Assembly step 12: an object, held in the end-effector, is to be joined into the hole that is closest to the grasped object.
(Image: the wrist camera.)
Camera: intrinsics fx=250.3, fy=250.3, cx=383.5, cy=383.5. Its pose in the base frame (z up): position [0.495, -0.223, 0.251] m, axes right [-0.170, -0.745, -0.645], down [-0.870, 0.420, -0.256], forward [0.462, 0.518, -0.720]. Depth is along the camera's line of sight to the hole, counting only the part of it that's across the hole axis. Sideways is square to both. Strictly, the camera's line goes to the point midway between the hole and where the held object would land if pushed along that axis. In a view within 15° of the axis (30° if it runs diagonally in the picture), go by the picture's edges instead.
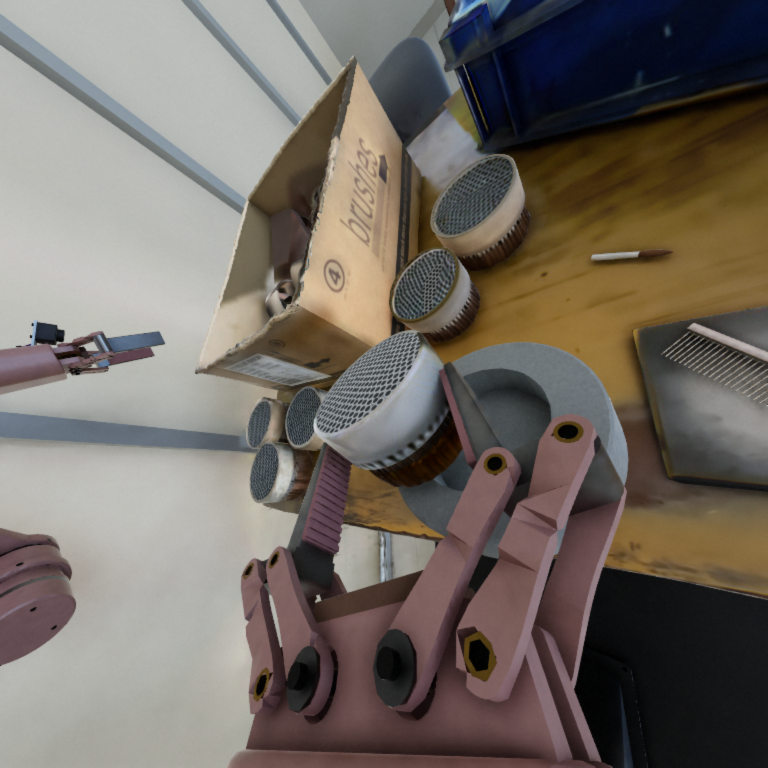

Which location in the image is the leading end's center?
[420, 435]

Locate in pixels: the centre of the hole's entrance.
[473, 422]

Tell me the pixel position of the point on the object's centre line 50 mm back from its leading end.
[371, 385]

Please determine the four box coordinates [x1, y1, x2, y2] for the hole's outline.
[417, 368, 551, 491]

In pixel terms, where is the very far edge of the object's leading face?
[400, 413]

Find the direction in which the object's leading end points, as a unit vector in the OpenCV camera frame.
[0.63, 0.67, 0.40]

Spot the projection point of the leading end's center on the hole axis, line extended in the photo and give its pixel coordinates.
[469, 418]

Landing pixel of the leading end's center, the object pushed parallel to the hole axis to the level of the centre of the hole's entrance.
[424, 438]

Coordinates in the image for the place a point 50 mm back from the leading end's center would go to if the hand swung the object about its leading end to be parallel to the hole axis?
[368, 393]

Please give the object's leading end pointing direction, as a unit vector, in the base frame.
[-0.50, 0.02, -0.87]

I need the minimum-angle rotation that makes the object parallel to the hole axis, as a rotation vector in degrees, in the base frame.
[-1, -7, 0]

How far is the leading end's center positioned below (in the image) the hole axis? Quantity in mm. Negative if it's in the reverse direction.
+28.6

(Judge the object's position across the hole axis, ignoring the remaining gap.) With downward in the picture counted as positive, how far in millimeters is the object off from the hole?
+28.6 mm

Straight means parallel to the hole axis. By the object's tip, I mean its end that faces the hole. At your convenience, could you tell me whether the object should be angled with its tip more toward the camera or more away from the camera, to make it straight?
Away

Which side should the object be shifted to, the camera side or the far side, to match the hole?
The camera side, 21.2 mm.

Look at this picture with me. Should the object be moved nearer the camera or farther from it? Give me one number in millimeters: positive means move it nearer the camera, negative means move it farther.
+21.2 mm
